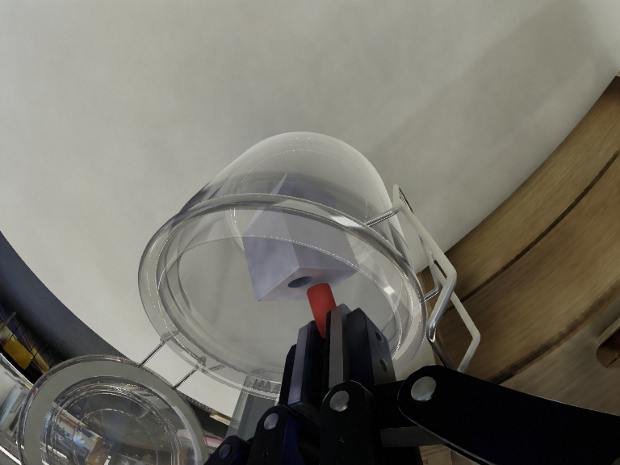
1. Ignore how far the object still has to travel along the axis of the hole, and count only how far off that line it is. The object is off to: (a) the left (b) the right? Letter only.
b

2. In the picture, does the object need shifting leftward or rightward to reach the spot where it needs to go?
It needs shifting leftward.

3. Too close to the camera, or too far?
Too far.

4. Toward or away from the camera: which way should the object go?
Toward the camera
